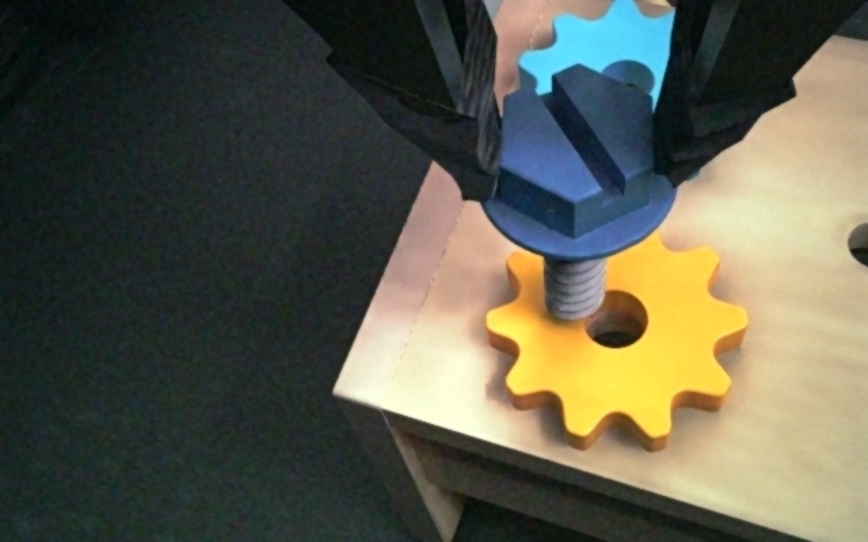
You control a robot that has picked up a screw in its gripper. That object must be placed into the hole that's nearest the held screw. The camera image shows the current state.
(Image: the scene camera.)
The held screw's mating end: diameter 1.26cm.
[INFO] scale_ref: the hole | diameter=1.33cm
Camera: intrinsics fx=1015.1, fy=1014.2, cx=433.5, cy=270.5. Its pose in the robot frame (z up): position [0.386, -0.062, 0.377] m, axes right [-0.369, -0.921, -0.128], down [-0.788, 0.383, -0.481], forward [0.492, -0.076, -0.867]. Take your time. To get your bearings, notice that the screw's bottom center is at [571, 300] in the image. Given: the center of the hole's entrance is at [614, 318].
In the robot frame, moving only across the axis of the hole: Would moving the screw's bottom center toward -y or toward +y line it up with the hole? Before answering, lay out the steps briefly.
Move to the right ≈ 9.0 mm, along [-0.45, -0.89, 0.00]
Move further from the camera ≈ -3.2 mm, along [0.89, -0.45, 0.00]
y: 9.0 × -0.89 + -3.2 × -0.45 = -6.6 mm
So: -y

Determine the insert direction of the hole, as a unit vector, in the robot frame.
[0.00, 0.00, -1.00]

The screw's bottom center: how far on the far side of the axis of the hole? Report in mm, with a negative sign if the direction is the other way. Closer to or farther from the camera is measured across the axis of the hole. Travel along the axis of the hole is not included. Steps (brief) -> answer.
Bottom at [571, 300], hole at [614, 318]
Gap along the axis ≈ 1.8 mm
Pushed straight in, it lands at [571, 304]
Its miss has a component of 13.6 px further from the camera
Scale that way ≈ 4.27 px/mm
Offset = 13.6 / 4.27 = 3.2 mm
So: +3.2

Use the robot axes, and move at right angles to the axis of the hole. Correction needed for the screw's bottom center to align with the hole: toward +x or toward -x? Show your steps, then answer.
Move to the right ≈ 9.0 mm, along [-0.45, -0.89, 0.00]
Move further from the camera ≈ -3.2 mm, along [0.89, -0.45, 0.00]
x: 9.0 × -0.45 + -3.2 × 0.89 = -6.9 mm
So: -x

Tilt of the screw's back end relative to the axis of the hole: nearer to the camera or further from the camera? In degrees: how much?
0°

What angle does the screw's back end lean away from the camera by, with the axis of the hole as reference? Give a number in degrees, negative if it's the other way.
0

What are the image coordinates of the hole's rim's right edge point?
[647, 319]

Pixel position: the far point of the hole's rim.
[614, 290]

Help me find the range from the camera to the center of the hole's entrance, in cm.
21.5 cm

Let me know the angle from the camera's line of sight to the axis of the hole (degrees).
26°
